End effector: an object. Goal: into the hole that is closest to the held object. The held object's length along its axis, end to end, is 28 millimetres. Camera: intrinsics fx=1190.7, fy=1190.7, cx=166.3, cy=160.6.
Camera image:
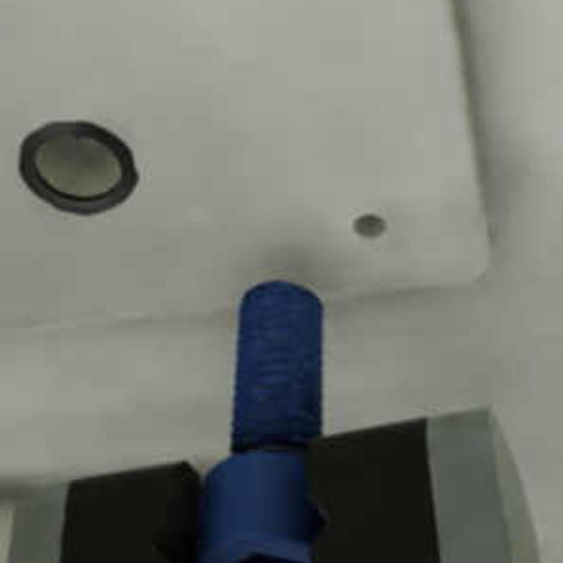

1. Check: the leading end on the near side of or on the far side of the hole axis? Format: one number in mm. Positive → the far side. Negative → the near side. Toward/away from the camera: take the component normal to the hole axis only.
3.5

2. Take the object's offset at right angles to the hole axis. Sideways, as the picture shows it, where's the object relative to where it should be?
Too far right

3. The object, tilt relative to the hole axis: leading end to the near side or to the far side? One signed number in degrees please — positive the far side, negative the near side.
-4

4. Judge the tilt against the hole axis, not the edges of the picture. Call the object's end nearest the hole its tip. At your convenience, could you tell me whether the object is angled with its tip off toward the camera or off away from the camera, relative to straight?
Toward

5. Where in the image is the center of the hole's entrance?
[77, 169]

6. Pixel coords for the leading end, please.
[281, 304]

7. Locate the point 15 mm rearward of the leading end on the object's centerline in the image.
[276, 437]

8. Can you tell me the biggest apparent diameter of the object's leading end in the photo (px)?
83

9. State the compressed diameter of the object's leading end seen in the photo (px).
52

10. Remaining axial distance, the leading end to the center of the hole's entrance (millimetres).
11.2 mm

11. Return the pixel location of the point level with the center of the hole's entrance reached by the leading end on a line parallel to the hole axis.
[285, 225]
